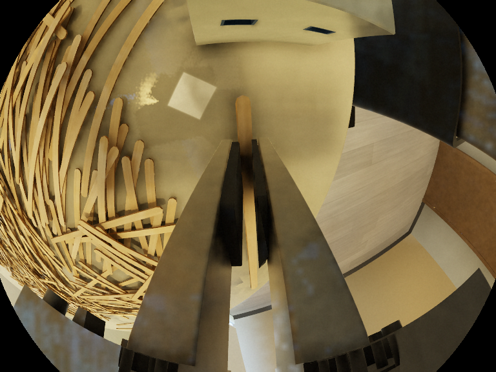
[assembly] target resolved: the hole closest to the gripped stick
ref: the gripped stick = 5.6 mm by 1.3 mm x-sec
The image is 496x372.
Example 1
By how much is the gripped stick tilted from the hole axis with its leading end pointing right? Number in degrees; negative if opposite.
1
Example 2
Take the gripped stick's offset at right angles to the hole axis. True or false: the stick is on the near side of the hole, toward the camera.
False
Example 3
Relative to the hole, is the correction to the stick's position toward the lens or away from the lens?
Toward the lens
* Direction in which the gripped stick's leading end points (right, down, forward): [-0.05, -0.85, -0.53]
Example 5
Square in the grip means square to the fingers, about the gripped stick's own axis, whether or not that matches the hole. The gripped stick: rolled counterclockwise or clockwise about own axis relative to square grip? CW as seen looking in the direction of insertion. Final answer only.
Clockwise
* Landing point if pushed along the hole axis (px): (237, 25)
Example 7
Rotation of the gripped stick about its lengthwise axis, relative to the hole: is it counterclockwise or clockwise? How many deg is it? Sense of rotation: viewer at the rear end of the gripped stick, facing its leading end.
Can't tell exactly from this view: somewhere between 37° clockwise and 6° clockwise. A closer look or another angle would help.
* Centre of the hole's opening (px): (238, 22)
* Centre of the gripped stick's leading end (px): (242, 95)
